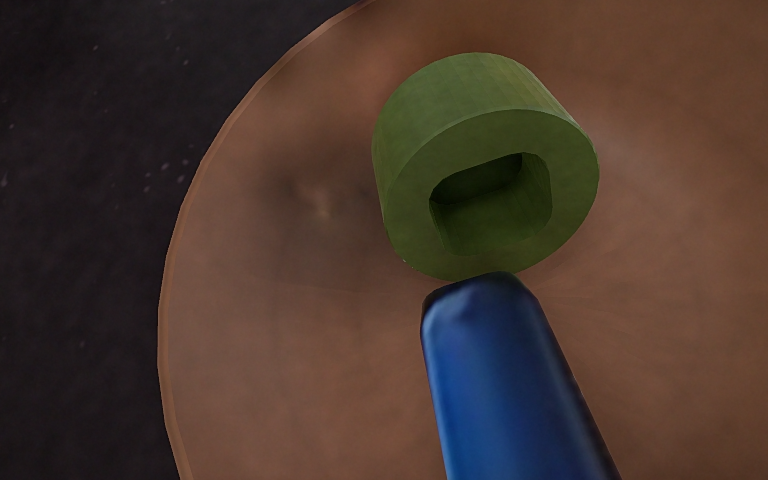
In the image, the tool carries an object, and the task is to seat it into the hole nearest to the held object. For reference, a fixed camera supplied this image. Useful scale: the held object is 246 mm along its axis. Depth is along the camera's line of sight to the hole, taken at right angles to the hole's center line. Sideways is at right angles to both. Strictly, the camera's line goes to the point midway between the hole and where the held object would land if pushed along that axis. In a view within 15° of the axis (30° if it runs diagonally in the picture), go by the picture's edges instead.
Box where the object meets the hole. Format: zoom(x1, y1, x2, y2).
zoom(220, 60, 640, 480)
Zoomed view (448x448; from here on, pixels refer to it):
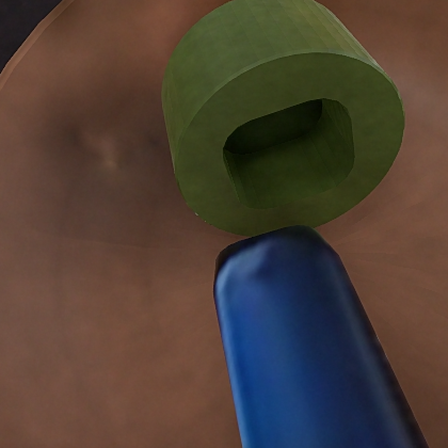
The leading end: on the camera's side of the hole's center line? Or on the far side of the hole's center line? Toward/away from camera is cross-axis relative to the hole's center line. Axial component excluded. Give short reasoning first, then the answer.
Leading end at (268, 254), hole at (290, 158)
Gap along the axis ≈ 21.1 mm
Pushed straight in, it lands at (244, 184)
Its miss has a component of 7.5 px away from the camera
Scale that way ≈ 3.27 px/mm
Offset = 7.5 / 3.27 = 2.3 mm
Final answer: far side
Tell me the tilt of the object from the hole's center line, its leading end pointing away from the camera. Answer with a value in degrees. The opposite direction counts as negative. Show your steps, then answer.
If it were straight, the object would be seen about 52° from end-on
It's seen about 57° from end-on
Its back end leans 57 - 52 = 5° away from the camera, so its leading end points towards the camera
Final answer: -5
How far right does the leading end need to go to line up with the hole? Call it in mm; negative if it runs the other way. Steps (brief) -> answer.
Leading end at (268, 254), hole at (290, 158)
Gap along the axis ≈ 21.1 mm
Pushed straight in, it lands at (244, 184)
Its miss has a component of 51.9 px left
Scale that way ≈ 4.53 px/mm
Offset = 51.9 / 4.53 = 11.5 mm
Final answer: +11.5
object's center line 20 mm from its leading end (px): (299, 350)
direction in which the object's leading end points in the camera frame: [-0.14, -0.73, 0.67]
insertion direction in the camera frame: [-0.12, -0.66, 0.74]
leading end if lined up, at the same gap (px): (322, 226)
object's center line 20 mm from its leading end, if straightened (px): (298, 344)
